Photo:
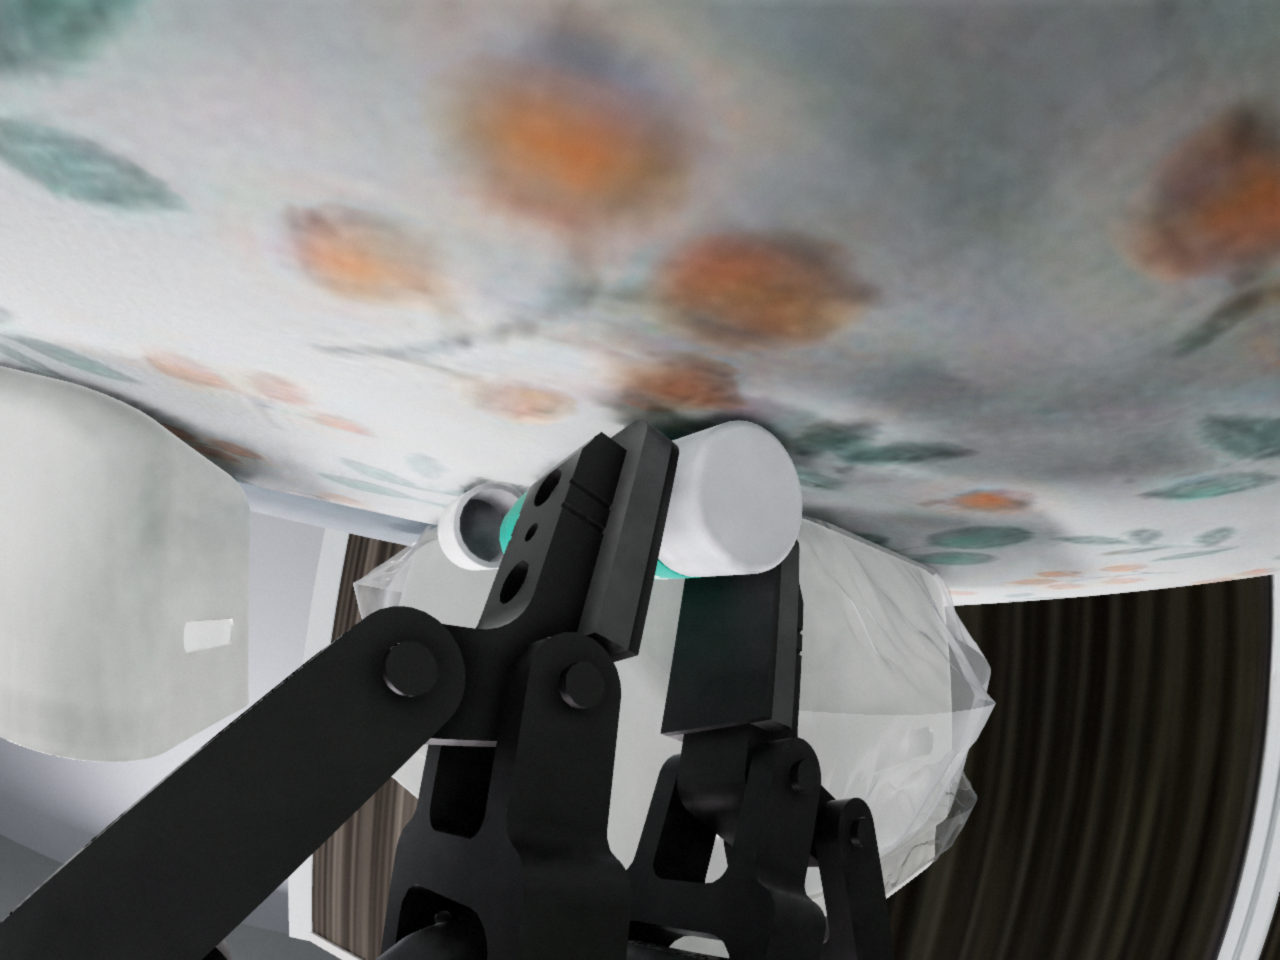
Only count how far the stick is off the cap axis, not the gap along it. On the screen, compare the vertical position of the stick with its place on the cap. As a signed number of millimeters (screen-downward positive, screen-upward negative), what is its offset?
+6 mm
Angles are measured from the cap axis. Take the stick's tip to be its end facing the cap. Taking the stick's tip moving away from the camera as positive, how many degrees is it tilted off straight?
-5°
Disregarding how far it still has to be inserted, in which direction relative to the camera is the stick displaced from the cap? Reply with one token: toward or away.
away
